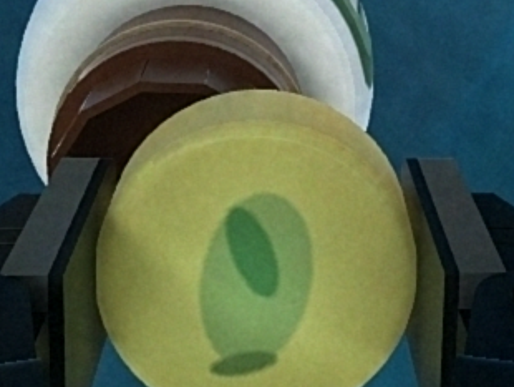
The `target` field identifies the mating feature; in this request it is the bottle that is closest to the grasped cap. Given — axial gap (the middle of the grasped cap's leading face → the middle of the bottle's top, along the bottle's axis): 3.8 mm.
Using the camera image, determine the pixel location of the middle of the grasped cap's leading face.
(259, 227)
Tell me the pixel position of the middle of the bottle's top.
(169, 198)
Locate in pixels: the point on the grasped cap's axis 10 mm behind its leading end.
(257, 261)
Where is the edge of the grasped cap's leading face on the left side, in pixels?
(112, 209)
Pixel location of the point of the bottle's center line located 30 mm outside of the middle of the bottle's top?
(142, 308)
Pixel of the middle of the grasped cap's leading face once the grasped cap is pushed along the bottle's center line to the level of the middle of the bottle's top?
(260, 215)
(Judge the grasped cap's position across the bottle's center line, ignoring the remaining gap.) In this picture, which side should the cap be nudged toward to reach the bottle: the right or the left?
It should be nudged toward the left.
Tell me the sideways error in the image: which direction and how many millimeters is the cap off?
Right, 12.7 mm
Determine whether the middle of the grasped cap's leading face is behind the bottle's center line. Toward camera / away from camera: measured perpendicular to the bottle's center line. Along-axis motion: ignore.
yes
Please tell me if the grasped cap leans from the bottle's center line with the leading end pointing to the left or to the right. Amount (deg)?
right, 0.4°
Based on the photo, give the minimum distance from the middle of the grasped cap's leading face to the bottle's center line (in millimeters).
12.7 mm
